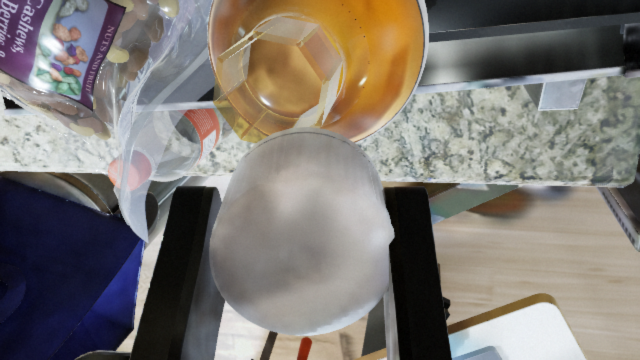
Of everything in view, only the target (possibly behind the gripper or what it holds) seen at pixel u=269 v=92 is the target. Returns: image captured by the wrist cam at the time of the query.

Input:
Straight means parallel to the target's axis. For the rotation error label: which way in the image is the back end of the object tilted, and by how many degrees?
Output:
Right, 9.5°

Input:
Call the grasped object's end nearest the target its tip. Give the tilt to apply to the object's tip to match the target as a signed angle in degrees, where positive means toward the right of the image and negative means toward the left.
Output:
+9.5°

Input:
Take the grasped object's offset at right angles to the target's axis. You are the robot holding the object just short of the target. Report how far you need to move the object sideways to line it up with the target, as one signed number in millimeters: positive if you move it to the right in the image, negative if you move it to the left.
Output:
-10 mm

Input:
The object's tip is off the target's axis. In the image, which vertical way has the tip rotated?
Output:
Down

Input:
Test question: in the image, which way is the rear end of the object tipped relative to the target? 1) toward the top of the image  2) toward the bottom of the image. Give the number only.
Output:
1

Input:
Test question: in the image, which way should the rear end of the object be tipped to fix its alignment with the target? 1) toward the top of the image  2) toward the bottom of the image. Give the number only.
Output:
2

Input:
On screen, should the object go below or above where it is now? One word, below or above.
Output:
above

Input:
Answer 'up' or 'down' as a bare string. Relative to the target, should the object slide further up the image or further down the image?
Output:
up
